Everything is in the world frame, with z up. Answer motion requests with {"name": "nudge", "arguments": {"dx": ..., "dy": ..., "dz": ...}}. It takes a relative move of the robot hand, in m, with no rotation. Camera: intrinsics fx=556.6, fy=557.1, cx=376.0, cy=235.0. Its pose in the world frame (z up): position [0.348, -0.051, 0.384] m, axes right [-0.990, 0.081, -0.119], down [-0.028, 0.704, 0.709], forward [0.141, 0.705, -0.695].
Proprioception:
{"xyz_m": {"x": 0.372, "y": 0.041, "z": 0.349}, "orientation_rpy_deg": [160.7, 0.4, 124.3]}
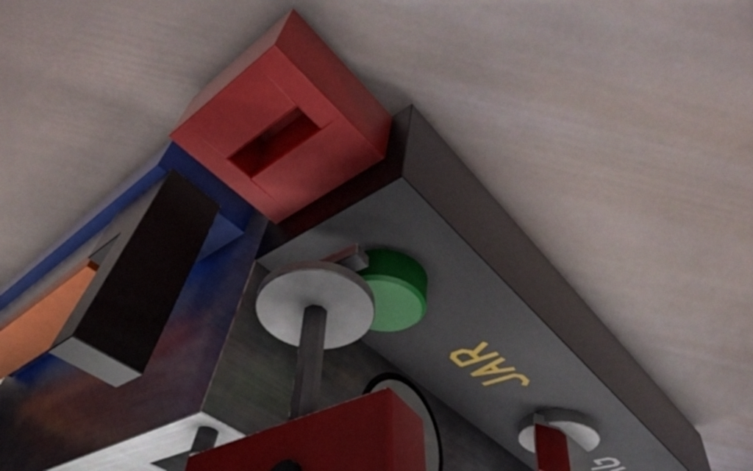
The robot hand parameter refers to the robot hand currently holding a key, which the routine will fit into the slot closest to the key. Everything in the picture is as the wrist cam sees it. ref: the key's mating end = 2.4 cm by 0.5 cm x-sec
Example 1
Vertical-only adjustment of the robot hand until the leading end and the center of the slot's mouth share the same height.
{"name": "nudge", "arguments": {"dx": 0.000, "dy": 0.000, "dz": -0.026}}
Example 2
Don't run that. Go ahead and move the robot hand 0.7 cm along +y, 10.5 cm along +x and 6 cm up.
{"name": "nudge", "arguments": {"dx": 0.105, "dy": 0.007, "dz": 0.060}}
